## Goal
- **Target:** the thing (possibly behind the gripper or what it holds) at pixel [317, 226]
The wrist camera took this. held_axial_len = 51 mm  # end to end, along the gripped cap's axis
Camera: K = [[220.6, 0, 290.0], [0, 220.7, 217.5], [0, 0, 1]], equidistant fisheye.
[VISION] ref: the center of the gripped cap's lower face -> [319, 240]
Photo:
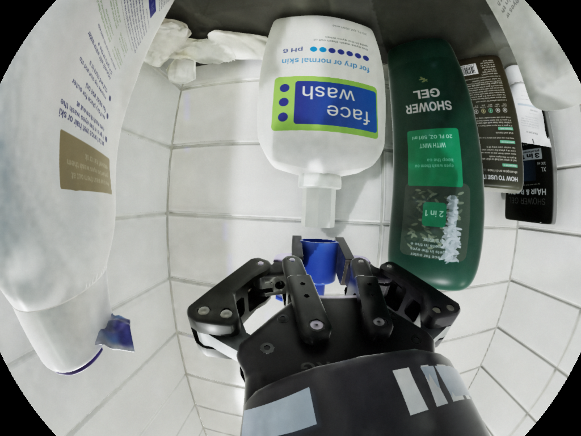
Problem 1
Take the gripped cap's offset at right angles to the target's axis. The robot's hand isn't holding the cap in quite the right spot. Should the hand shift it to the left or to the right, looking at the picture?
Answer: It should shift it to the left.

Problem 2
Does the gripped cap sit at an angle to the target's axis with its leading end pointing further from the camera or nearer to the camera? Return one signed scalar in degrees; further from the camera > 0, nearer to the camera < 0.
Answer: 3

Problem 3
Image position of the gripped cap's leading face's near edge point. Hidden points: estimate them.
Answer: [319, 242]

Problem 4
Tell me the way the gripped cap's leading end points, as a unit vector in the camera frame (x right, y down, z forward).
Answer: [0.05, -1.00, 0.00]

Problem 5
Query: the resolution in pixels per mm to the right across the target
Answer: 1.3

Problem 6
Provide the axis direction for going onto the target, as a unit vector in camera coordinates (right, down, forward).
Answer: [0.04, -1.00, -0.06]

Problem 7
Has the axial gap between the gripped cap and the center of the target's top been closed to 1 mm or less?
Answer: no

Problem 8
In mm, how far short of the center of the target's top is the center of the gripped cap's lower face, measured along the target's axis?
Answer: 10.8 mm

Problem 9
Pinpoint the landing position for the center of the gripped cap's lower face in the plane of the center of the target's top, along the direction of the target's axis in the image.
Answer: [319, 226]

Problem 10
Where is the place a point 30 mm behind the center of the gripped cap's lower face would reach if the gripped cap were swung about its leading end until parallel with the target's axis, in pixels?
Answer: [316, 278]
